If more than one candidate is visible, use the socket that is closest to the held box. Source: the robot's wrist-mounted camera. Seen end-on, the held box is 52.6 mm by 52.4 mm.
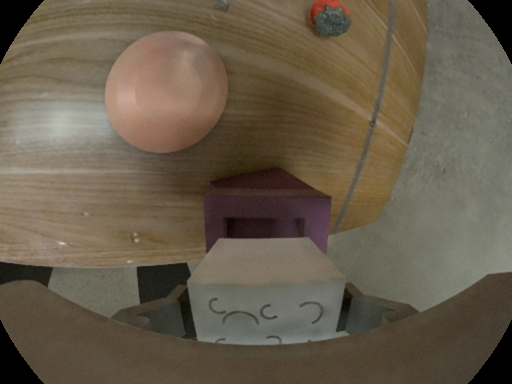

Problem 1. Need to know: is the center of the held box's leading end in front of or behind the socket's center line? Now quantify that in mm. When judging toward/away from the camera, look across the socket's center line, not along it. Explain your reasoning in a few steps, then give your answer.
Leading end at (263, 279), socket at (263, 255)
Gap along the axis ≈ 24.4 mm
Pushed straight in, it lands at (263, 260)
Its miss has a component of 5.2 px away from the viewer
Scale that way ≈ 1.23 px/mm
Offset = 5.2 / 1.23 = 4.2 mm
So: Behind, 4.2 mm

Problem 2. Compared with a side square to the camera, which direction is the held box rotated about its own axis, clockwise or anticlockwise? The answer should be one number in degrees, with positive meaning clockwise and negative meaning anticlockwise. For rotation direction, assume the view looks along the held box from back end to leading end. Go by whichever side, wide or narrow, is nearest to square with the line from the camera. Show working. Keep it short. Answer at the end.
Across its leading end, its midline runs from (220, 278) to (306, 277)
Square to the camera, that would run from (221, 279) to (306, 275)
So it's rolled about 2° clockwise
So: +2

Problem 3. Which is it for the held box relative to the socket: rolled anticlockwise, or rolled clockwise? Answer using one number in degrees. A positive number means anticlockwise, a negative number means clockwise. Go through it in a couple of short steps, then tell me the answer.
Across its leading end, its midline runs from (220, 278) to (306, 277)
Matched to the socket, that would run from (220, 277) to (306, 278)
So it's rolled about 1° anticlockwise
So: +1

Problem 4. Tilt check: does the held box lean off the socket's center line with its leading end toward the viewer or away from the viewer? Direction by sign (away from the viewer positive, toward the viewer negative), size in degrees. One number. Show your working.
Leading end at (263, 279)
50 mm back along its center line: (266, 335)
If it were straight, that would be at (266, 343)
The difference has a component of 7.4 px toward the viewer
At about 1.49 px/mm, that's 7.4 / 1.49 = 5.0 mm
Its back end leans asin(5.0 / 50) = 6° that way, so its leading end points away from the viewer
So: +6

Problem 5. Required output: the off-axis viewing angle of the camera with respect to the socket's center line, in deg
26°

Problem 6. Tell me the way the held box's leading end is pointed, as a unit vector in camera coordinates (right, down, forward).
[0.02, -0.04, 1.00]

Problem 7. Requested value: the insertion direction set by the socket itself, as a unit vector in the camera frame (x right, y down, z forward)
[0.01, -0.14, 0.99]

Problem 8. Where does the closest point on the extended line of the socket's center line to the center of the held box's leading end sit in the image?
(264, 273)
